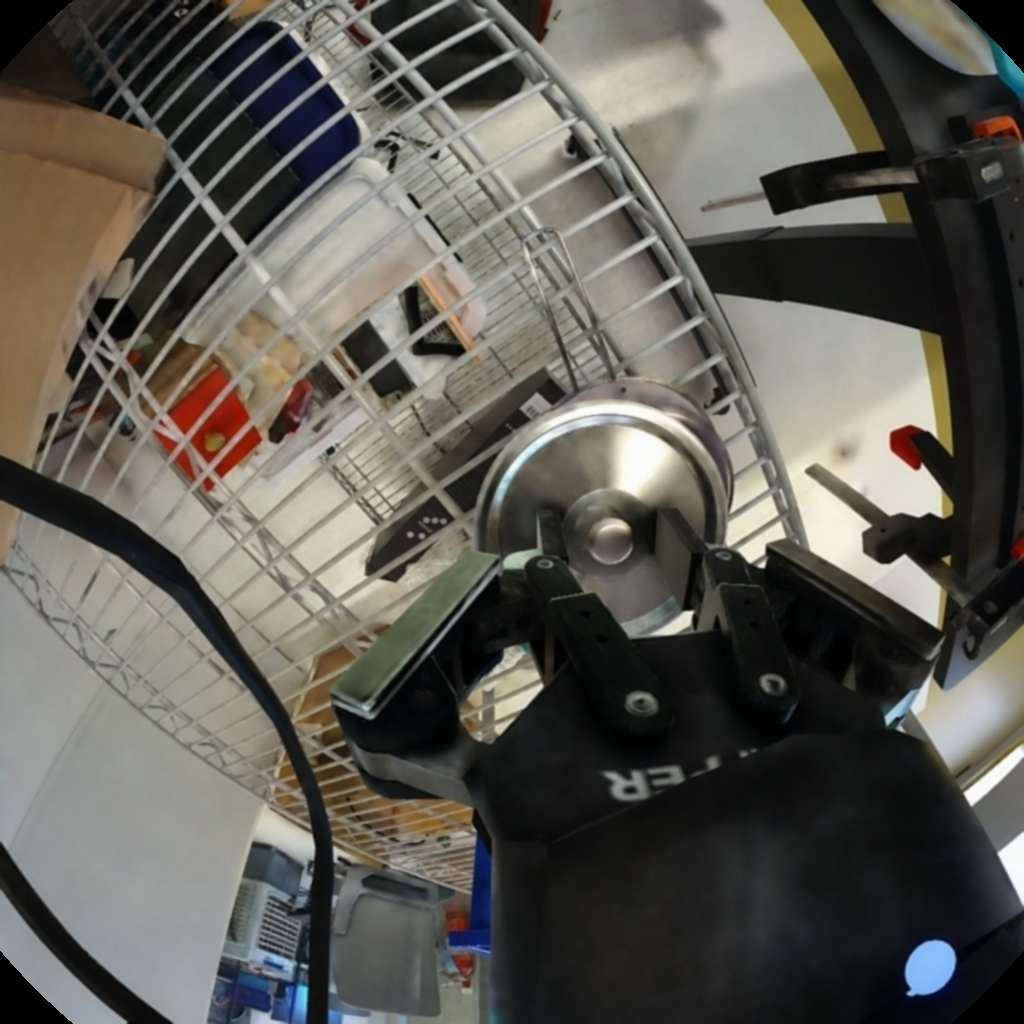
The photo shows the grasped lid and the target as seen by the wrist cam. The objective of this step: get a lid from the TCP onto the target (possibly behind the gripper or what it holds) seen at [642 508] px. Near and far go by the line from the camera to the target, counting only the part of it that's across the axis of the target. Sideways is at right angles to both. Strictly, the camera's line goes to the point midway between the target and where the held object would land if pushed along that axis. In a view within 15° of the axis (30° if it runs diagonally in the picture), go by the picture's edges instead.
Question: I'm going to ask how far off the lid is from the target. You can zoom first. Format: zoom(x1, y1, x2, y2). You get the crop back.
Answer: zoom(320, 310, 880, 870)
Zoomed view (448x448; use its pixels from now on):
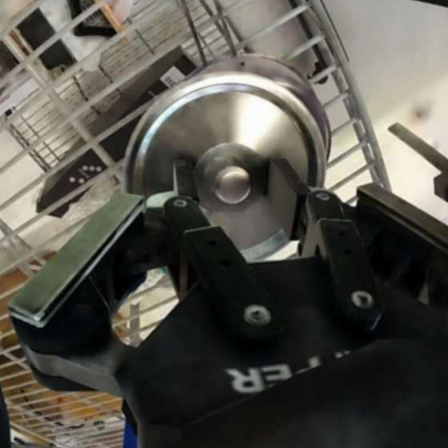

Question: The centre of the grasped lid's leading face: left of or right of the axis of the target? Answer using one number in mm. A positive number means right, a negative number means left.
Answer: -17.0

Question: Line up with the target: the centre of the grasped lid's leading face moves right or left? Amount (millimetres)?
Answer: Right, 17.0 mm

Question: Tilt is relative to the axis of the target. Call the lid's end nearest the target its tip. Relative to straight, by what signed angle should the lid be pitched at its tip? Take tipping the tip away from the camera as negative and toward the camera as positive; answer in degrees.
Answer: +12°

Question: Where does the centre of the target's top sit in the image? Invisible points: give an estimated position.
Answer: (257, 159)

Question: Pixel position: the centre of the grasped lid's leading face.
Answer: (228, 177)

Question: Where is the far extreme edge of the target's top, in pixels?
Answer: (282, 215)

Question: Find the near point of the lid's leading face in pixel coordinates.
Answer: (185, 98)

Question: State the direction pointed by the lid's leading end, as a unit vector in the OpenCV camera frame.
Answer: [0.01, -0.27, 0.96]

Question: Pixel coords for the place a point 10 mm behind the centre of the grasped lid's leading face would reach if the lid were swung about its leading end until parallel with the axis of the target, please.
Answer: (232, 188)

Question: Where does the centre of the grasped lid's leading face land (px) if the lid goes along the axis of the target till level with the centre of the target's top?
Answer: (223, 164)

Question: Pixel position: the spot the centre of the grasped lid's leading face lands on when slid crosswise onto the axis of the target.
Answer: (264, 171)
